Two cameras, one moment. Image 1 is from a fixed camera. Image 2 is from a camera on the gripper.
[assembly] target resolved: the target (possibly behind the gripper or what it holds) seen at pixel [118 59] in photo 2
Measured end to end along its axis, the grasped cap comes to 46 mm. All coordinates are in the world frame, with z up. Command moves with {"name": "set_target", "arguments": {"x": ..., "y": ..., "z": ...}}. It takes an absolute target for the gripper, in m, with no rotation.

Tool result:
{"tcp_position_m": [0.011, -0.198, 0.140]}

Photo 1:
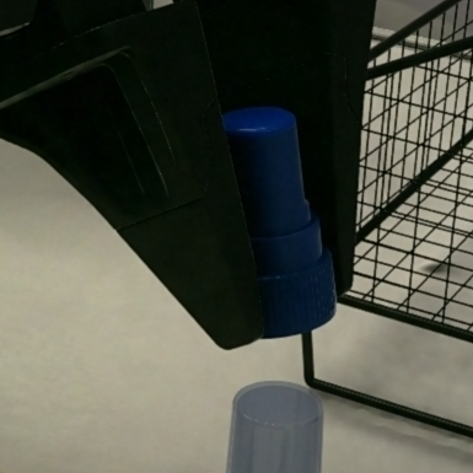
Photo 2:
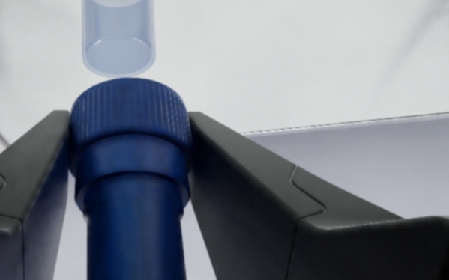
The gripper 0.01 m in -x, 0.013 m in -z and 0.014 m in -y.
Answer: {"name": "set_target", "arguments": {"x": 0.001, "y": -0.212, "z": 0.127}}

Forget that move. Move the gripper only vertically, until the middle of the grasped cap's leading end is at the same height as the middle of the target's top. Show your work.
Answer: Now at [0.011, -0.198, 0.140]
Move by [0.000, 0.000, -0.020]
x: 0.011 + 0.000 = 0.011
y: -0.198 + 0.000 = -0.198
z: 0.140 - 0.020 = 0.120
So: {"name": "set_target", "arguments": {"x": 0.011, "y": -0.198, "z": 0.120}}
